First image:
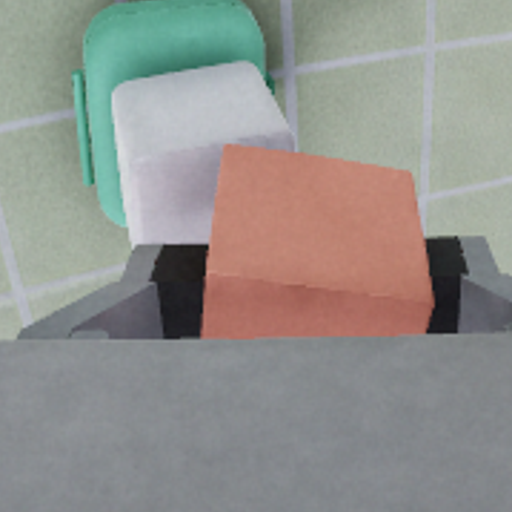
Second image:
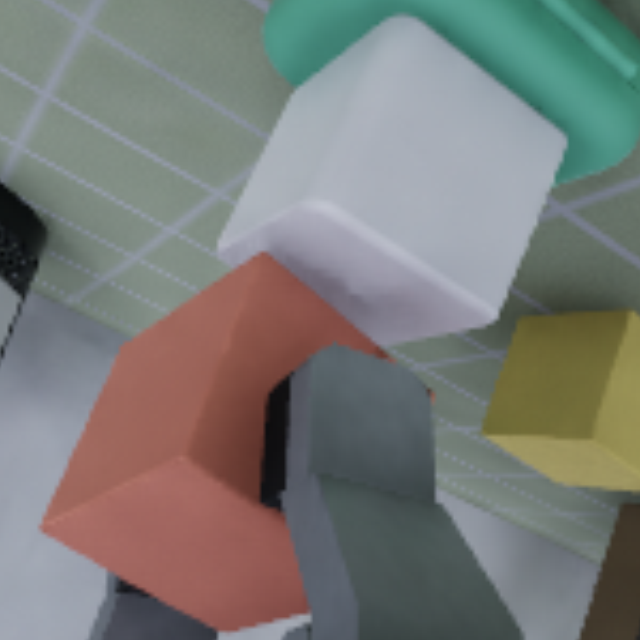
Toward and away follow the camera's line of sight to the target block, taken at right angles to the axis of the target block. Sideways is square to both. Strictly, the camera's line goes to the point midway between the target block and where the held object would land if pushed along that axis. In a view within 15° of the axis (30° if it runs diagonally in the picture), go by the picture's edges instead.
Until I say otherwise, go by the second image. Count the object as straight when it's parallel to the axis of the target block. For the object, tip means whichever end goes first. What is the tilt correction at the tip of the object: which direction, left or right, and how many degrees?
Right, 3°

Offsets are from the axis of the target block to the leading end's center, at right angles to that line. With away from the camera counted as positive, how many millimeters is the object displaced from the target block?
13 mm

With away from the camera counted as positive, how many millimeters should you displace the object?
-13 mm

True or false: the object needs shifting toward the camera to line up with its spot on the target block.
True

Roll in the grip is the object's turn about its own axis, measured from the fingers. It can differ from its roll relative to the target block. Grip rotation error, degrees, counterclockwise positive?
-10°

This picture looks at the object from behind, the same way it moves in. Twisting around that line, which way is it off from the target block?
Clockwise.

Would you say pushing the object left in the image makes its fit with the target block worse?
Yes

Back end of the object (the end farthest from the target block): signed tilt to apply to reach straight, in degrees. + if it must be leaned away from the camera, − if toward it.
21°

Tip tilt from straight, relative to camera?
21° away from the camera.
